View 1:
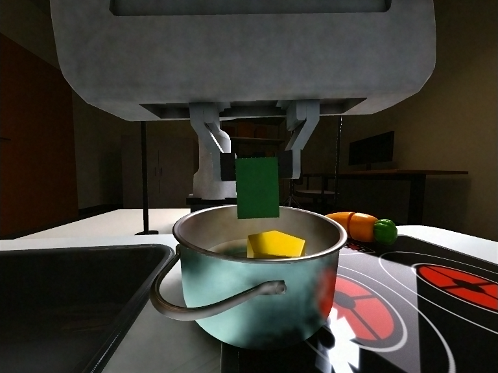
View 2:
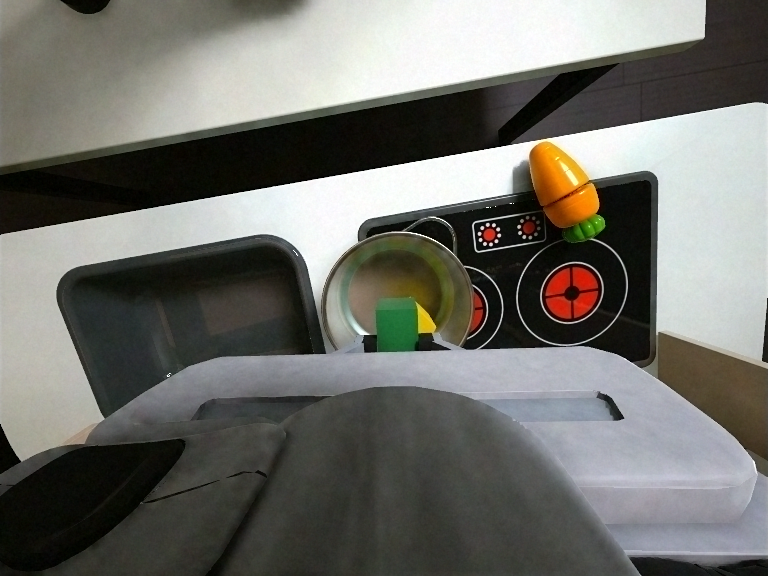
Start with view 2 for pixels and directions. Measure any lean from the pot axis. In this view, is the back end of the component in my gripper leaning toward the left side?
Yes

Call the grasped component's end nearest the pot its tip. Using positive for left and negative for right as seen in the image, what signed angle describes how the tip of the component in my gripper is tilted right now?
-3°

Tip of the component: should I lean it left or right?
Left.

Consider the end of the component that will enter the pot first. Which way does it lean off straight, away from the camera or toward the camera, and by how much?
Away from the camera, 2°

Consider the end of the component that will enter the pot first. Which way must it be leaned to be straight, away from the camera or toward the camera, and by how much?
Toward the camera, 2°

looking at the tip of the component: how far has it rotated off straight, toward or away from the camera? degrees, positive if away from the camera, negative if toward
+2°

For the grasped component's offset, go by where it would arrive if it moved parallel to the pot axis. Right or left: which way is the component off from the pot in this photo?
It's off to the left.

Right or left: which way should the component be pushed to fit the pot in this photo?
It should be pushed to the right.

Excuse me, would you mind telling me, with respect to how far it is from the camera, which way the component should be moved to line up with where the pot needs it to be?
Nearer the camera

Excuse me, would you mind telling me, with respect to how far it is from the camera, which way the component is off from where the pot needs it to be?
Too far from the camera
